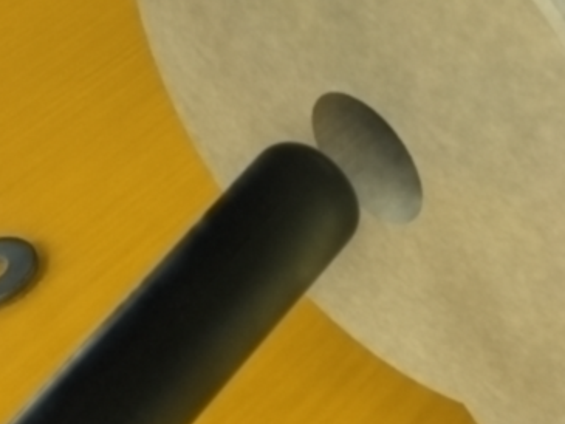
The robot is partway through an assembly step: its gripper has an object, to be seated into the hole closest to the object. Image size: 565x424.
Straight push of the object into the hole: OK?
Not yet. Tilt the object's back end 8 deg toward the top of the picture, pivoting on its leading end. Move the object 1.2 mm toward the bottom of the picture and 2.6 mm further from the camera. Then guide it straight in.
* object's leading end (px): [325, 175]
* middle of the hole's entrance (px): [366, 160]
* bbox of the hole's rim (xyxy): [311, 92, 422, 224]
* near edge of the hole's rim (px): [398, 135]
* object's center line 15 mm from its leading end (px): [212, 301]
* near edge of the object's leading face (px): [346, 157]
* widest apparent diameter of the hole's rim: 155 px
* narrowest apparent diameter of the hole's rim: 76 px
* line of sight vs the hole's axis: 60 deg
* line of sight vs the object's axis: 62 deg
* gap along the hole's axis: 5.5 mm
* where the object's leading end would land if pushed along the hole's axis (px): [370, 139]
